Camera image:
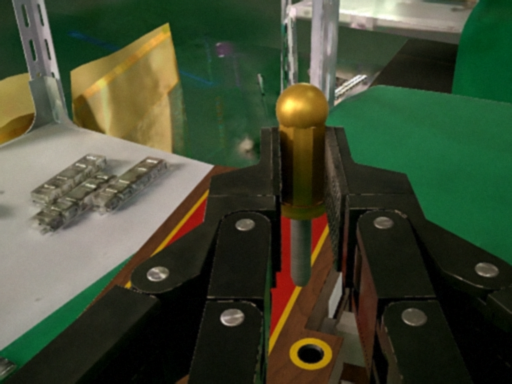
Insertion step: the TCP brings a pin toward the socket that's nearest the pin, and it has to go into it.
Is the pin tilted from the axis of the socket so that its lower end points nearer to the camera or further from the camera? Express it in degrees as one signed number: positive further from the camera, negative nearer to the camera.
-8

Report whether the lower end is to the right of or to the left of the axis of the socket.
Left

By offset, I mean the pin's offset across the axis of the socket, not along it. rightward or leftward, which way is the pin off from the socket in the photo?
leftward

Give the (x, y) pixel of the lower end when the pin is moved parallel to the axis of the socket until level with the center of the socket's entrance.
[301, 339]

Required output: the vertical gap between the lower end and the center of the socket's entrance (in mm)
23

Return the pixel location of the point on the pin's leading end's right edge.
[309, 284]

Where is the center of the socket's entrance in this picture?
[310, 353]

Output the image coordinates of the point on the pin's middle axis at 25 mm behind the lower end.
[301, 206]

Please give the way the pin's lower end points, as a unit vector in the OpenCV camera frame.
[0.02, 0.92, 0.38]

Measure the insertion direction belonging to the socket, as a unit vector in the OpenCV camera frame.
[0.05, 0.86, 0.51]

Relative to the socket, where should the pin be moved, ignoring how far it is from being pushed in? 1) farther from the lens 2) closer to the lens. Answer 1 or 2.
2

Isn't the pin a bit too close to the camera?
No

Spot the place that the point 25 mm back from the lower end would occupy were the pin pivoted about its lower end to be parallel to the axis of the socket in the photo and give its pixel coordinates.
[299, 213]

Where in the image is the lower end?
[300, 283]

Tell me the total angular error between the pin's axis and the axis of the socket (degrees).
9
